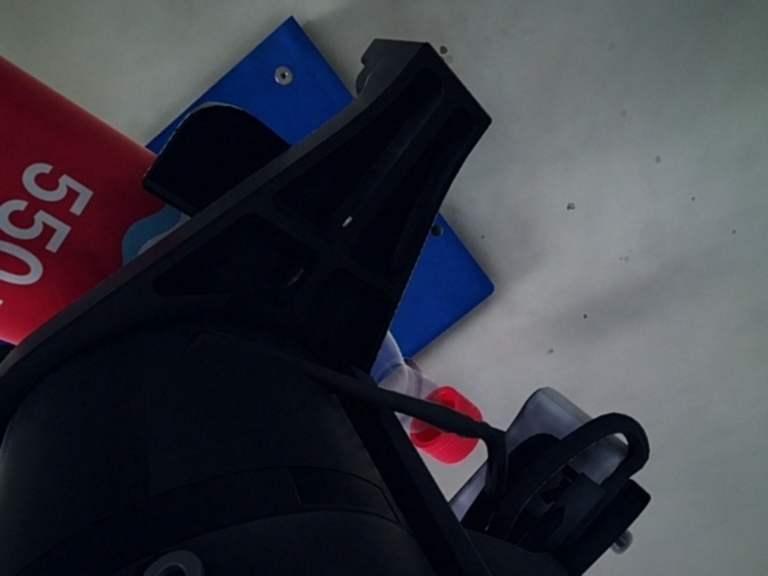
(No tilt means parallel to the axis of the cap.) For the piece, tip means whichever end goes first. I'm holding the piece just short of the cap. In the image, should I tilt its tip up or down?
Down
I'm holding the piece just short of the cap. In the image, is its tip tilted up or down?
Up
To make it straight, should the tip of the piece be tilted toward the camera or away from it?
The tip should be tilted 14.0° toward the camera.
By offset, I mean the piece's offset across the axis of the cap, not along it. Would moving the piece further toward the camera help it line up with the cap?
No
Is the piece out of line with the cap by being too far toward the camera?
Yes
